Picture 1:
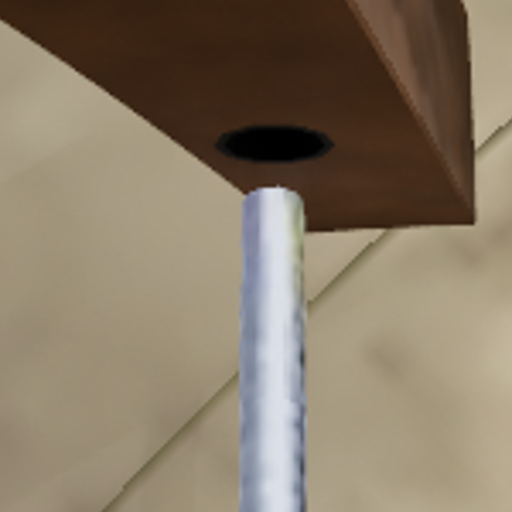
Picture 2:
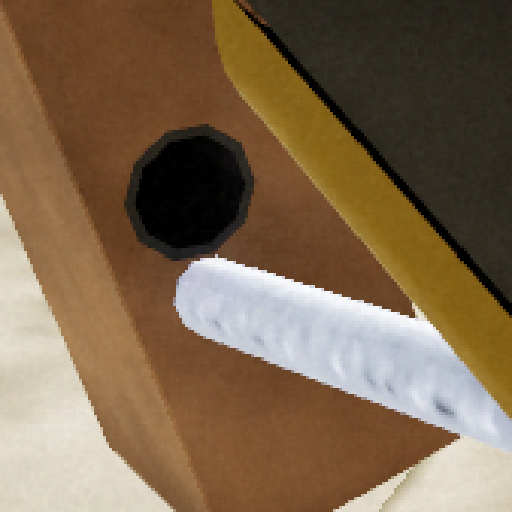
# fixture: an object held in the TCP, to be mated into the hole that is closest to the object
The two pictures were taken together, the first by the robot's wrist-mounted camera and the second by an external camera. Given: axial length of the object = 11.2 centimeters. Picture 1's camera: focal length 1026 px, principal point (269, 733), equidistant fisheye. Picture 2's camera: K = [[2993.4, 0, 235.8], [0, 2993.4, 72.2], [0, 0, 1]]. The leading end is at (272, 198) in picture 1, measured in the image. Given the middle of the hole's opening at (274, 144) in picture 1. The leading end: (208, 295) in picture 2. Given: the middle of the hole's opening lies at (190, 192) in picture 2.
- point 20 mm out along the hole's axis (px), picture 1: (274, 348)
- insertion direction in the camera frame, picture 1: [0.00, -0.98, -0.22]
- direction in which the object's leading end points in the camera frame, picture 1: [0.00, -1.00, -0.03]
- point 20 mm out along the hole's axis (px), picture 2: (296, 270)
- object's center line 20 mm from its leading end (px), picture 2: (311, 331)
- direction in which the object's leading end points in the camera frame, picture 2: [-0.38, -0.06, 0.92]
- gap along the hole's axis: 3.1 mm
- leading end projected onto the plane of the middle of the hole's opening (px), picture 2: (192, 283)
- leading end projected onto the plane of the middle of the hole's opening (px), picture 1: (272, 170)
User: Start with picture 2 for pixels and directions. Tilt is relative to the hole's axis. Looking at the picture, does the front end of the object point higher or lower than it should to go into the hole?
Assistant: lower
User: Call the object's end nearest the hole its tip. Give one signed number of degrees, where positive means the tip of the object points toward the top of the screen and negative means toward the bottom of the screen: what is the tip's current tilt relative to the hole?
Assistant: -11
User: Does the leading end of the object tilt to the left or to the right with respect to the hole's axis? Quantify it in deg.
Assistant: 0°
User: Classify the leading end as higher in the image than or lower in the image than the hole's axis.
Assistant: lower
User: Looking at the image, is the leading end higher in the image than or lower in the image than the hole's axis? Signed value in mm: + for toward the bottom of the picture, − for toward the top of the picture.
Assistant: 7.6
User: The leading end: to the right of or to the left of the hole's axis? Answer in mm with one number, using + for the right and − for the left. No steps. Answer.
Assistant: 0.1
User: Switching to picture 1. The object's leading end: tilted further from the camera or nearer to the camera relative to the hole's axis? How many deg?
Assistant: 11° further
